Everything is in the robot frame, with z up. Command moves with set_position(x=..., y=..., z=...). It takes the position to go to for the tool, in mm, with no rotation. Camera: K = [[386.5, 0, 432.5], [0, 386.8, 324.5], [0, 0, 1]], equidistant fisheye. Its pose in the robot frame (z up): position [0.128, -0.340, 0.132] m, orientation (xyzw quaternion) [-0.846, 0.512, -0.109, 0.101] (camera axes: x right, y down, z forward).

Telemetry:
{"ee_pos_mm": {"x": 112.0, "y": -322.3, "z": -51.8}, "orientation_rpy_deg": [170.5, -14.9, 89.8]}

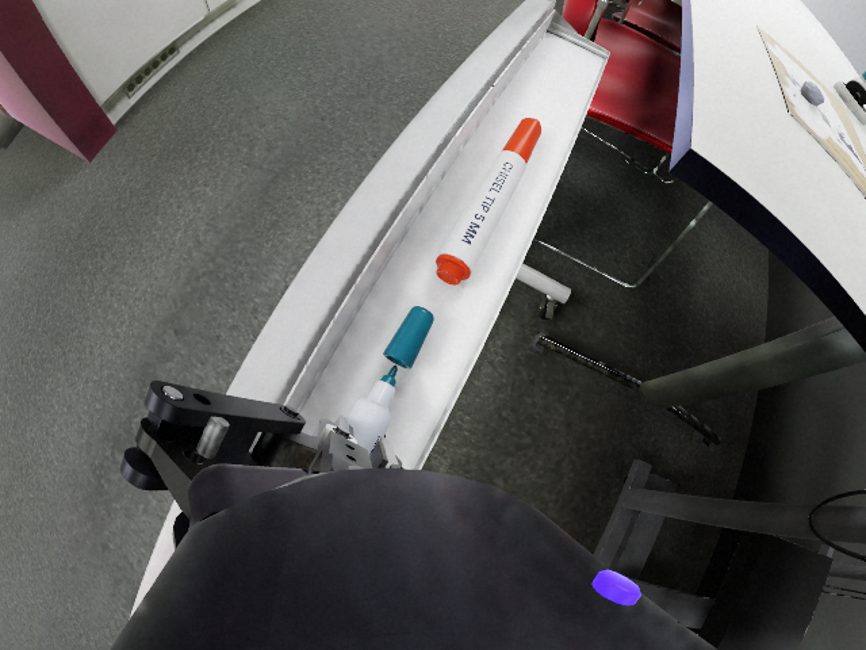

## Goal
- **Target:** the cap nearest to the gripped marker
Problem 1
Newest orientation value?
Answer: [170.5, -14.9, 89.8]
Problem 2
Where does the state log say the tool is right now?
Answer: {"x": 112.0, "y": -322.3, "z": -51.8}
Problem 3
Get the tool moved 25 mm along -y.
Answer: set_position(x=112.0, y=-347.3, z=-51.8)
